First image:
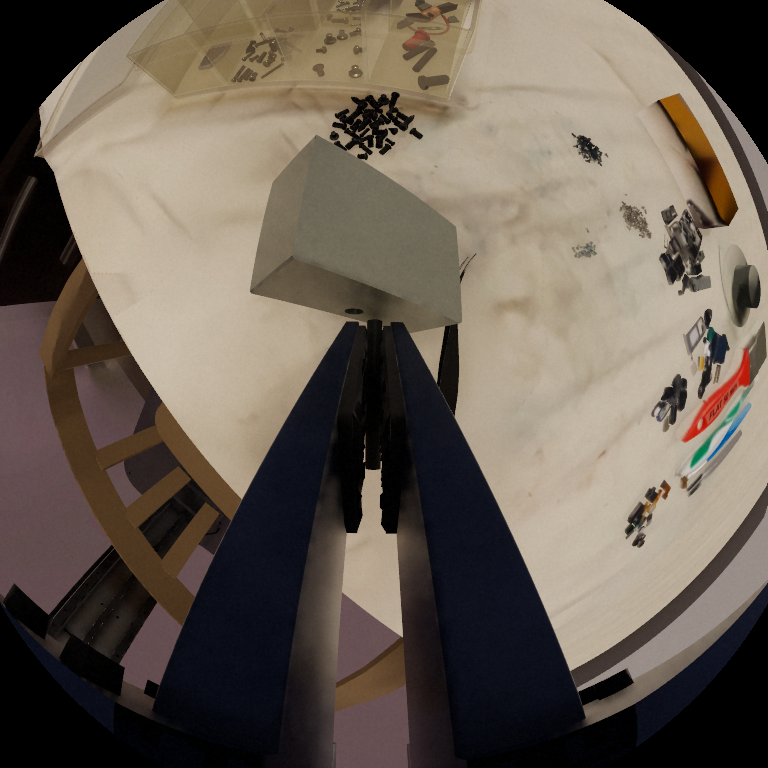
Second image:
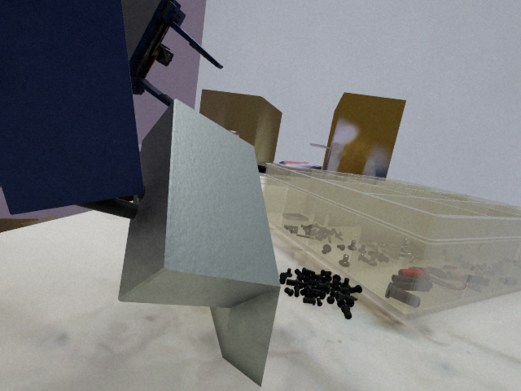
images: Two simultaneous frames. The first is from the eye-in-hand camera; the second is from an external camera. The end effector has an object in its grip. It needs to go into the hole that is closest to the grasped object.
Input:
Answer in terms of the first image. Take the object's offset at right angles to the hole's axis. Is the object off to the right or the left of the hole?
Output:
It's off to the right.

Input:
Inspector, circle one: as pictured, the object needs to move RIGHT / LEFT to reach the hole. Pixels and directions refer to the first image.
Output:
Left

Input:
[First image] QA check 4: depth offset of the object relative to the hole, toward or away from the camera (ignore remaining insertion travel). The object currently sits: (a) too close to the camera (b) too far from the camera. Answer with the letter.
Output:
b

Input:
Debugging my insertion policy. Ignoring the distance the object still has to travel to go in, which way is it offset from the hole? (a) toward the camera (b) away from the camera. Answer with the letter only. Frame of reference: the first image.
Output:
b
